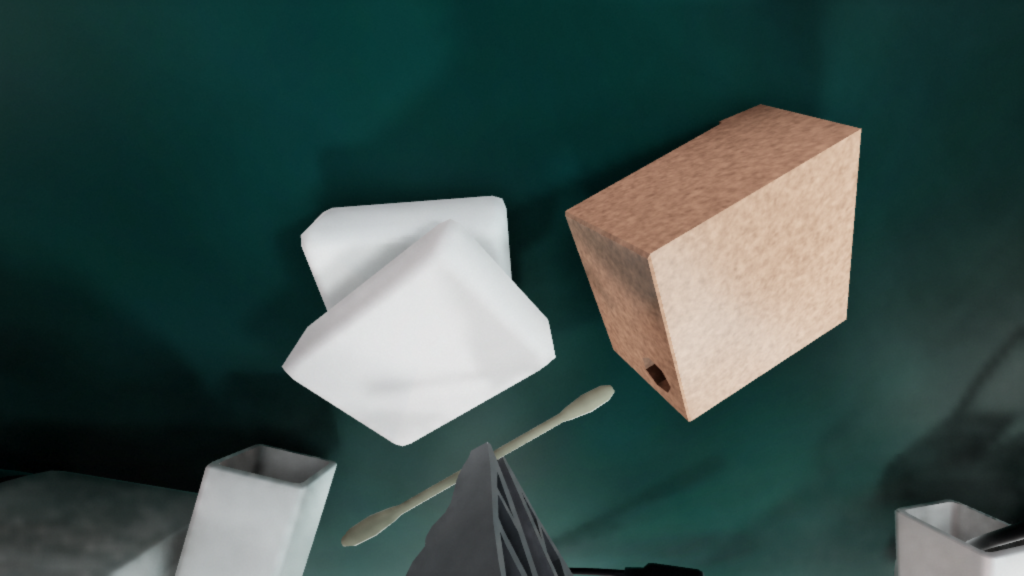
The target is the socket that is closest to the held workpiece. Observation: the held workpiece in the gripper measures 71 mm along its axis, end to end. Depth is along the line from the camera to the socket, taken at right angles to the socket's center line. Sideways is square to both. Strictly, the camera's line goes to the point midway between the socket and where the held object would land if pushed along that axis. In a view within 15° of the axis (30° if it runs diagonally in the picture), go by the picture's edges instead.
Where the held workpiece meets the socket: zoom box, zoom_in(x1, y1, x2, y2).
zoom_in(500, 310, 720, 530)
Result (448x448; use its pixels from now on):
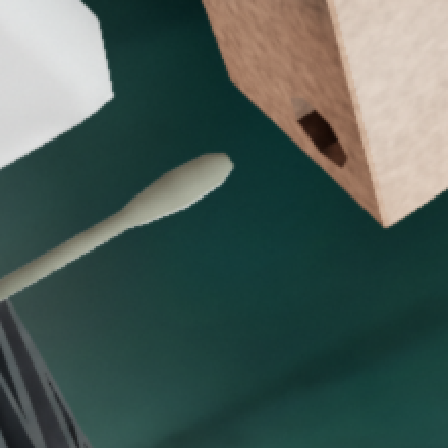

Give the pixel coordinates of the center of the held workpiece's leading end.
(228, 159)

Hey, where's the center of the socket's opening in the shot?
(318, 131)

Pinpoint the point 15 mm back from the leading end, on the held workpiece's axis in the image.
(118, 222)

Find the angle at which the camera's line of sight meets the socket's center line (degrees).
73

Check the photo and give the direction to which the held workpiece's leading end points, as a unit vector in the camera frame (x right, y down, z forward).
[0.88, -0.47, 0.08]

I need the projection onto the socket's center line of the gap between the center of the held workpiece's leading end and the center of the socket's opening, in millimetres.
11.7

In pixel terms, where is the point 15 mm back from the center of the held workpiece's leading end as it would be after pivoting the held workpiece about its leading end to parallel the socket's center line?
(121, 227)

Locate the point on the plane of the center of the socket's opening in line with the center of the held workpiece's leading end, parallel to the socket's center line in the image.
(309, 108)

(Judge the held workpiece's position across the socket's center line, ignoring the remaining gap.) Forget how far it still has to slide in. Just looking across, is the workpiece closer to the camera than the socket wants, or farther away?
closer

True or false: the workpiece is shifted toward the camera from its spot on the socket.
True

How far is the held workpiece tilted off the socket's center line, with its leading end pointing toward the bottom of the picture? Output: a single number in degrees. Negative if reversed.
2

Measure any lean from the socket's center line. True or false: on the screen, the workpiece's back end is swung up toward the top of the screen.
True

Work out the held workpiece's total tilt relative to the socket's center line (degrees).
2
